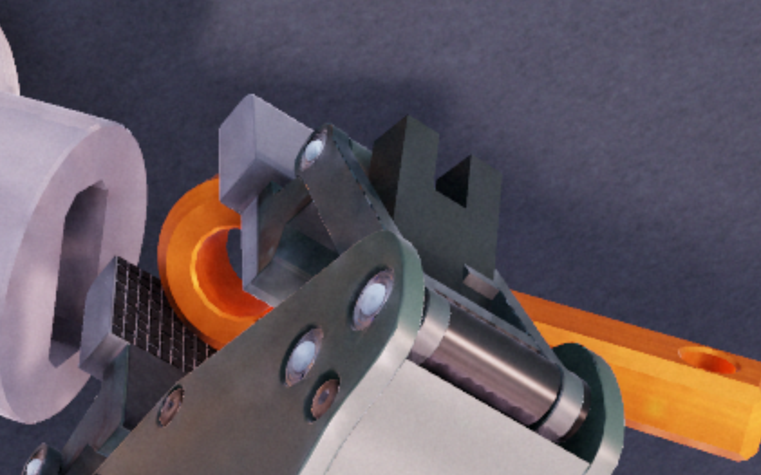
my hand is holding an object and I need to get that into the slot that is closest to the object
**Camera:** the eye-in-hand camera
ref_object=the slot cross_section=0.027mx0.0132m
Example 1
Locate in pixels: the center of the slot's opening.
[78, 274]

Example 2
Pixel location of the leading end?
[169, 236]

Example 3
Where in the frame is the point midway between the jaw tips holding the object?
[218, 234]

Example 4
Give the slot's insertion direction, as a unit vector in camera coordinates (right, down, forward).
[-0.88, -0.26, 0.39]

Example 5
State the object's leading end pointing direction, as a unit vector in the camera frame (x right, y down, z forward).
[-0.88, -0.25, 0.41]

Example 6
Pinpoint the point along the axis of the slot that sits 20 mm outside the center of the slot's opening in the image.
[206, 315]

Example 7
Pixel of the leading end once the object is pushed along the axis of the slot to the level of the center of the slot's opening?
[108, 218]

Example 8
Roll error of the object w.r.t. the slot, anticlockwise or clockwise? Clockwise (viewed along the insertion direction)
Clockwise

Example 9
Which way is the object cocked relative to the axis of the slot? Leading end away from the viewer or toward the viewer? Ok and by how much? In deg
1 degree away

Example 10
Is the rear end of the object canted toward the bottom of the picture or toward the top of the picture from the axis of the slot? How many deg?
0 degrees

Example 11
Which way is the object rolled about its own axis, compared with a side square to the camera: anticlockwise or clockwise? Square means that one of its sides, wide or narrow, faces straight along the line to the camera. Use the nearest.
Anticlockwise

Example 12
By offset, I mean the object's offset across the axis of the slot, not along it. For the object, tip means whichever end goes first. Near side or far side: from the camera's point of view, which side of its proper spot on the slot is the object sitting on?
Far side

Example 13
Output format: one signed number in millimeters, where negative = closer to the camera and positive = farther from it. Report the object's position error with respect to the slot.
4.3

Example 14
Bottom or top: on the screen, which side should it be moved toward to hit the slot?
bottom
